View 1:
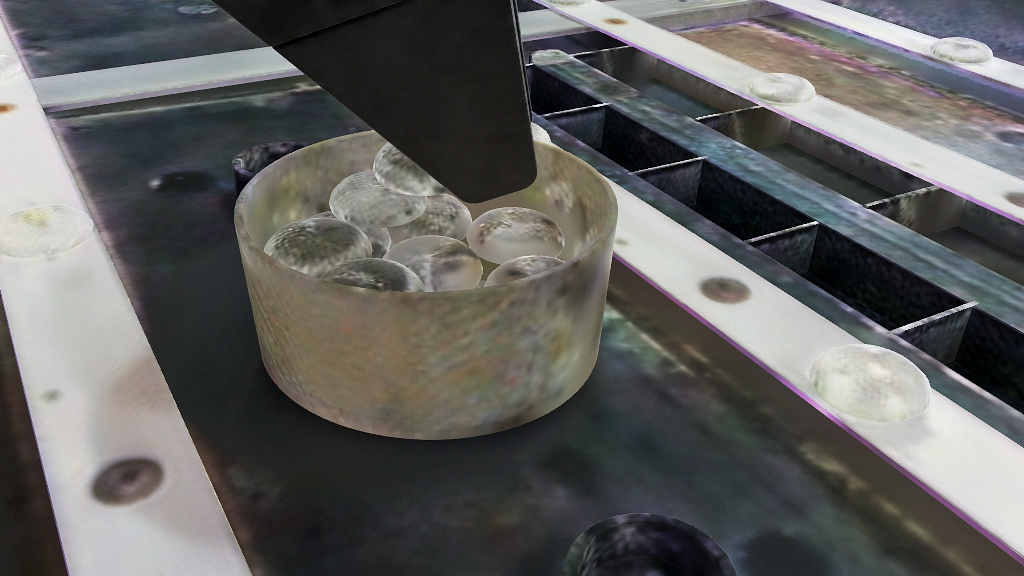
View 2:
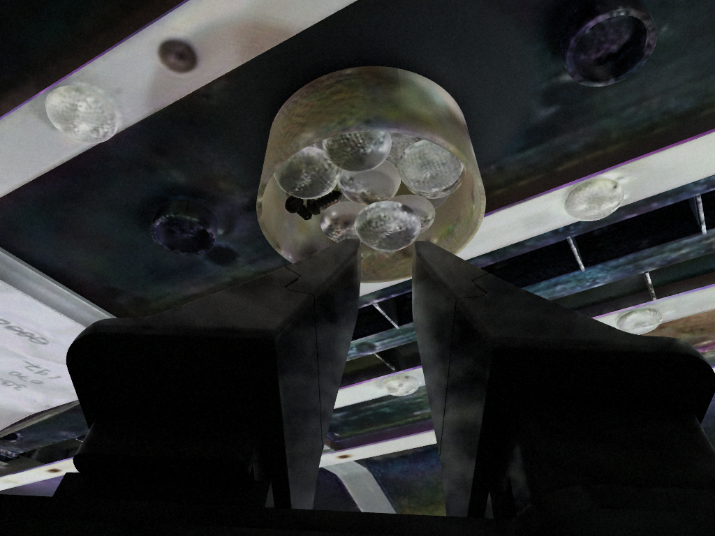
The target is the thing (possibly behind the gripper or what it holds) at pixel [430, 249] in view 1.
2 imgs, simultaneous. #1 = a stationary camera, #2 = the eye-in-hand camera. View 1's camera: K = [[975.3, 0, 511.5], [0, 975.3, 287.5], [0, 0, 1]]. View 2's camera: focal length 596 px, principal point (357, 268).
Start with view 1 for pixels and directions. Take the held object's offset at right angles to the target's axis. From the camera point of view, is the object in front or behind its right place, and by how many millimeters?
Behind, 3.9 mm

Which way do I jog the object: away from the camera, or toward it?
toward

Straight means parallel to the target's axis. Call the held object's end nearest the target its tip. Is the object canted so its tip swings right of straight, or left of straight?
Right

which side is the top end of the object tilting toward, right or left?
left

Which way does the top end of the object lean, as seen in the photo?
Left

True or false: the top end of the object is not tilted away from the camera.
True

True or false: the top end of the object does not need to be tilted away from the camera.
False
